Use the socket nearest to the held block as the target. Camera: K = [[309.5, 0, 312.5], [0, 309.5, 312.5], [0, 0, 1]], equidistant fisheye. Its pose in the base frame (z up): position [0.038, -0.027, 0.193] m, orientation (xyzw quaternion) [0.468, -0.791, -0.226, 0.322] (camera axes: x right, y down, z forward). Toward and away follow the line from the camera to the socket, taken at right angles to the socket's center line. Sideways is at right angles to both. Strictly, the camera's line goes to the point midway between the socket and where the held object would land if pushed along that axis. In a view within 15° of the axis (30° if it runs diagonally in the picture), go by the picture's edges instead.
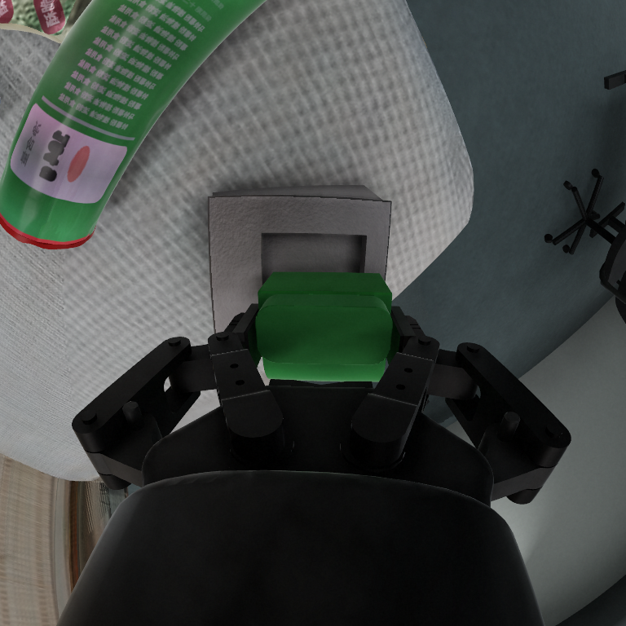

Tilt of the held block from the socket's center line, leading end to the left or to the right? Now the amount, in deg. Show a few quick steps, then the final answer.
Leading end at (325, 320)
50 mm back along its center line: (323, 362)
If it were straight, that would be at (343, 362)
The difference has a component of 18.7 px to the left
At about 2.26 px/mm, that's 18.7 / 2.26 = 8.3 mm
Its tail end leans asin(8.3 / 50) = 10° that way, so its leading end points to the right
Answer: Right, 10°
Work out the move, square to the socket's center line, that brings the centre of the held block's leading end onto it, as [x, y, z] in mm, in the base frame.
[18.5, -3.8, -8.6]
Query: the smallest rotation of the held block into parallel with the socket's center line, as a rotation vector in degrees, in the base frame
[8, -5, -4]
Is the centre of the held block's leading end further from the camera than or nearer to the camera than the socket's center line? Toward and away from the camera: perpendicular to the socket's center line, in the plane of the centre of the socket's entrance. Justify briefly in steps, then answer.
Leading end at (325, 320), socket at (313, 282)
Gap along the axis ≈ 11.7 mm
Pushed straight in, it lands at (322, 313)
Its miss has a component of 31.6 px further from the camera
Scale that way ≈ 1.54 px/mm
Offset = 31.6 / 1.54 = 20.5 mm
Answer: Further
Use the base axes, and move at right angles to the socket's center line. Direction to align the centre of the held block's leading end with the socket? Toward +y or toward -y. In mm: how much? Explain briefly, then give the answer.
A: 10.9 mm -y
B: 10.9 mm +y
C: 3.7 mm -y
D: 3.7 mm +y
Move to the right ≈ 2.5 mm, along [-0.05, -1.00, 0.03]
Move further from the camera ≈ -20.5 mm, along [-0.91, 0.06, 0.42]
y: 2.5 × -1.0 + -20.5 × 0.06 = -3.7 mm
Answer: C
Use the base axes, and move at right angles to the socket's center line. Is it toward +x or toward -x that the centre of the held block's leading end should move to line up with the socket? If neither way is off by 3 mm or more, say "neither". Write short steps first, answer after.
Move to the right ≈ 2.5 mm, along [-0.05, -1.00, 0.03]
Move further from the camera ≈ -20.5 mm, along [-0.91, 0.06, 0.42]
x: 2.5 × -0.05 + -20.5 × -0.91 = 18.5 mm
Answer: +x
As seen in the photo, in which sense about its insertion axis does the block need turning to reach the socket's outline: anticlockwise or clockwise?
clockwise
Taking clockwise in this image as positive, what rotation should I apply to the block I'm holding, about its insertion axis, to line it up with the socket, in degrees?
+2°
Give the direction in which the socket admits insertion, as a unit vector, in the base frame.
[-0.42, 0.00, -0.91]
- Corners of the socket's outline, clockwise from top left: (261, 232), (366, 235), (359, 327), (262, 329)
